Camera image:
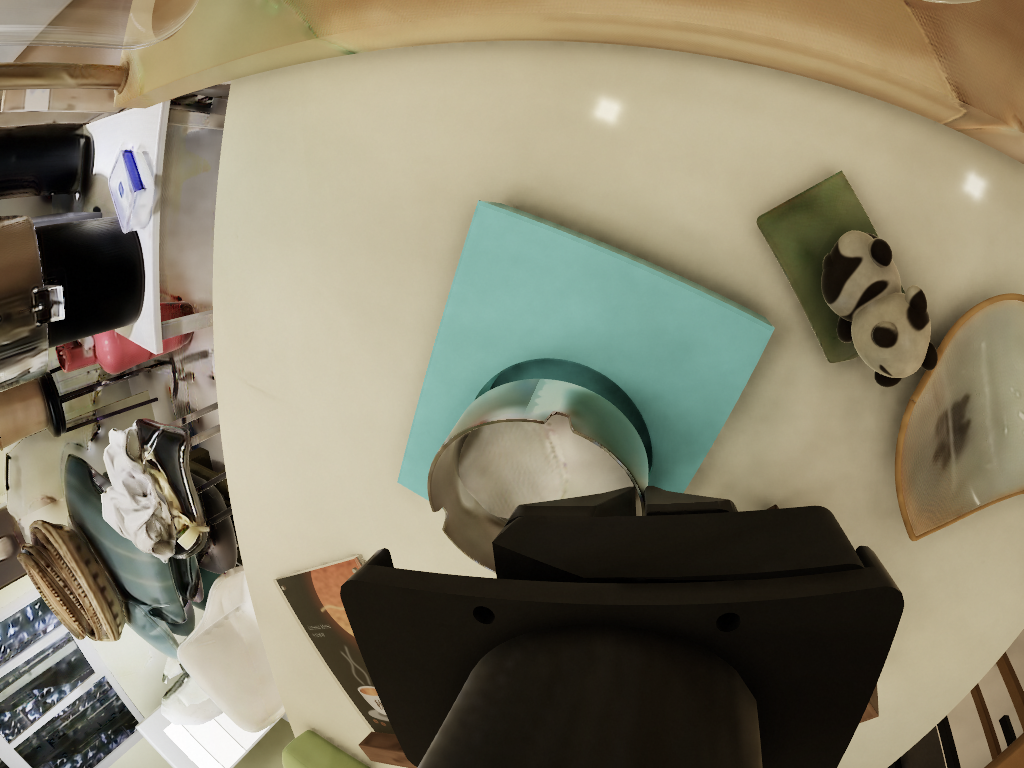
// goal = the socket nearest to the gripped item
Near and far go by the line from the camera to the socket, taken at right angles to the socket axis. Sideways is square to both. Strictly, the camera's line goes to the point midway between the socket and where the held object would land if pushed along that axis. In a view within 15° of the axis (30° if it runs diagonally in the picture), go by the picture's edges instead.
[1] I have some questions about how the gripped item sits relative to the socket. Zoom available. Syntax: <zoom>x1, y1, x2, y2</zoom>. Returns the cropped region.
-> <zoom>440, 270, 780, 610</zoom>
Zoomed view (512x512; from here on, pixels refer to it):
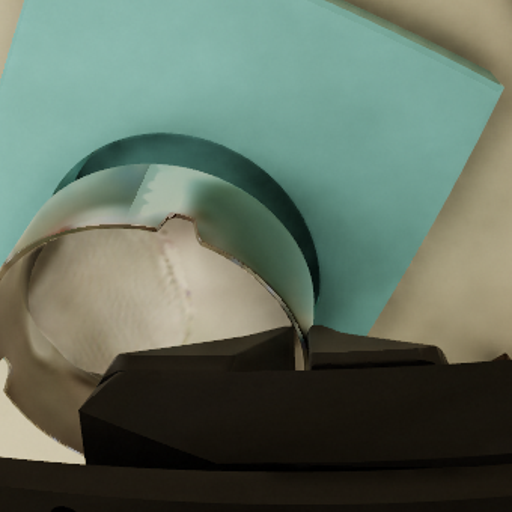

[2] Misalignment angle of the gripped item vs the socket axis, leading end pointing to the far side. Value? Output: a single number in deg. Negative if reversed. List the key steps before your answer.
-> Leading end at (163, 294)
20 mm back along its center line: (147, 341)
If it were straight, that would be at (139, 329)
The difference has a component of 5.9 px to the far side
At about 3.26 px/mm, that's 5.9 / 3.26 = 1.8 mm
Its back end leans asin(1.8 / 20) = 5° that way, so its leading end points to the near side
So: -5

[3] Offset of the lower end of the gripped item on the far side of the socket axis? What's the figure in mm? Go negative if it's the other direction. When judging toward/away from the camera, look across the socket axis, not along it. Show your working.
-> Leading end at (163, 294), socket at (172, 276)
Gap along the axis ≈ 10.2 mm
Pushed straight in, it lands at (173, 279)
Its miss has a component of 1.1 px to the far side
Scale that way ≈ 3.04 px/mm
Offset = 1.1 / 3.04 = 0.4 mm
So: 0.4
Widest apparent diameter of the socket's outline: 292 px
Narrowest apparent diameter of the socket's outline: 253 px
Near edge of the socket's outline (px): (248, 159)
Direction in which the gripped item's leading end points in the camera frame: [0.25, -0.45, 0.86]
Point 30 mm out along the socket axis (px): (138, 326)
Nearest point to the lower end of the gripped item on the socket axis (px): (161, 292)
